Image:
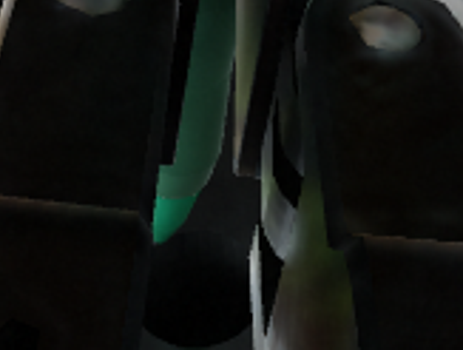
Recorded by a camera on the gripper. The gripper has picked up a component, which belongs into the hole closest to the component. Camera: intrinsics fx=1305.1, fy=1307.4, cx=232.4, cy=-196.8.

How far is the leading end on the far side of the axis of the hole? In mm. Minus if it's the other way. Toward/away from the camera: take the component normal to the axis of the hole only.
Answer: 5.9
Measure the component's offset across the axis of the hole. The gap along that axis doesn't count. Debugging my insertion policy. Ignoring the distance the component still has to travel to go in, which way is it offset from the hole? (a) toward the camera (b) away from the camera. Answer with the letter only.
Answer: b
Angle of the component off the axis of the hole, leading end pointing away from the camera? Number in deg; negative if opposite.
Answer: -1
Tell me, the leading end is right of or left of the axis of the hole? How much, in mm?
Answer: left, 4.2 mm
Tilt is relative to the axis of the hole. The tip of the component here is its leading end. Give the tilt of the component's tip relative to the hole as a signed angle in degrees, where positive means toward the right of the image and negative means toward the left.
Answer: -9°
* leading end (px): (159, 237)
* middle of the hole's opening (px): (197, 286)
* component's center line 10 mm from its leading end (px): (168, 181)
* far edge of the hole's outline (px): (192, 230)
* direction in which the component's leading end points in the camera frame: [-0.14, 0.85, 0.51]
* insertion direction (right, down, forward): [0.02, 0.84, 0.55]
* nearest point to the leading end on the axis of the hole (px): (196, 274)
